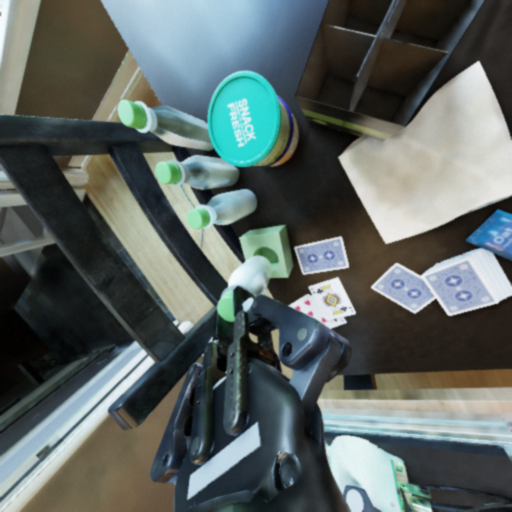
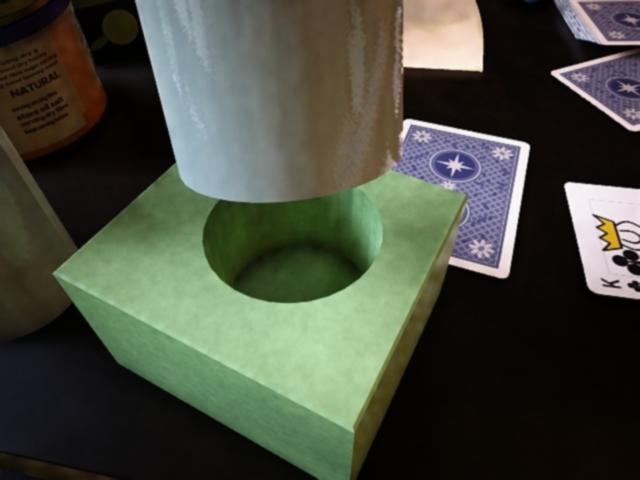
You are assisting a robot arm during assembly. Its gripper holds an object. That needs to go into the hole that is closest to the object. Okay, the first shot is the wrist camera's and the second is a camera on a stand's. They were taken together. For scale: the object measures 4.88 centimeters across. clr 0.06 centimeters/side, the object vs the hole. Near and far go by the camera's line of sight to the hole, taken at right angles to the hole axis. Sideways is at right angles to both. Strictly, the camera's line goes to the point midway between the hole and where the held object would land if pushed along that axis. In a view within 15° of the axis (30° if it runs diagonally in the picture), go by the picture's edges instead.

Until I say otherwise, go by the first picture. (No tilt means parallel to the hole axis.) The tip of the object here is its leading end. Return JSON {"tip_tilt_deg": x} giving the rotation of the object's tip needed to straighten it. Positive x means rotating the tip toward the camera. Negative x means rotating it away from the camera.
{"tip_tilt_deg": 19}
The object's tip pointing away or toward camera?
away
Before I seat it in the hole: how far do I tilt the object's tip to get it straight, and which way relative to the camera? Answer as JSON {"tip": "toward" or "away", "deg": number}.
{"tip": "toward", "deg": 19}
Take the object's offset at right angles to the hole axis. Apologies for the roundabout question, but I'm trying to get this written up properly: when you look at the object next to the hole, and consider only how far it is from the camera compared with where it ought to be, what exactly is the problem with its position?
It's too far from the camera
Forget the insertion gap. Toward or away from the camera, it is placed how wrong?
Too far away from the camera
